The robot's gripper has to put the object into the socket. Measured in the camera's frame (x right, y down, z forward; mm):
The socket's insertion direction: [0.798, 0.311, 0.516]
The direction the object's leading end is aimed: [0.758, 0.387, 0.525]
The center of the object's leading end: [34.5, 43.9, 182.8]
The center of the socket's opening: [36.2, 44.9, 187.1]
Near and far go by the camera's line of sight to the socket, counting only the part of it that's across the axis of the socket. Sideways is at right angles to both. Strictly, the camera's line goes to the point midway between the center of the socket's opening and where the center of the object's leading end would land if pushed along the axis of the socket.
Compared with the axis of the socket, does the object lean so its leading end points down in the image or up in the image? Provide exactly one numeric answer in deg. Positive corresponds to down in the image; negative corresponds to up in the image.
5
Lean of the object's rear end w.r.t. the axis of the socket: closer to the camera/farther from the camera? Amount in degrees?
Closer, 2°
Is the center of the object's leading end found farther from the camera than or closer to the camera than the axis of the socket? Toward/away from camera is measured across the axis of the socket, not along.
Closer
